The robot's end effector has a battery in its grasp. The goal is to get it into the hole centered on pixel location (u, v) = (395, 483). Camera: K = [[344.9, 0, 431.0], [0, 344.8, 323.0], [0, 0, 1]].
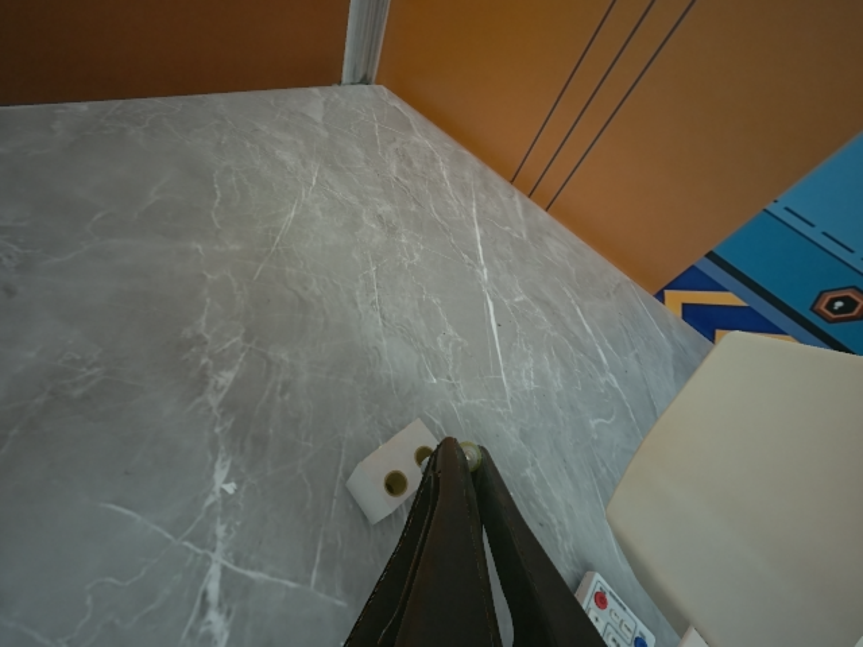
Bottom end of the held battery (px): [430, 468]
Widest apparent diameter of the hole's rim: 23 px
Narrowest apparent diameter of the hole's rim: 20 px
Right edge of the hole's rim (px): [406, 484]
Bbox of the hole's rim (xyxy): [385, 472, 406, 494]
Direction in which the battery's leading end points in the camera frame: [-0.31, 0.46, 0.83]
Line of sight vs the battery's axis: 19°
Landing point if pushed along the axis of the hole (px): [410, 484]

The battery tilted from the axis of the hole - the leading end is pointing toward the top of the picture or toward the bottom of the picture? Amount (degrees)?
8° up

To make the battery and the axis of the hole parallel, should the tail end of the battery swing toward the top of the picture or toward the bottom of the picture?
Up

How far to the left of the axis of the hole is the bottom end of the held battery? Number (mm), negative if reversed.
-8.1
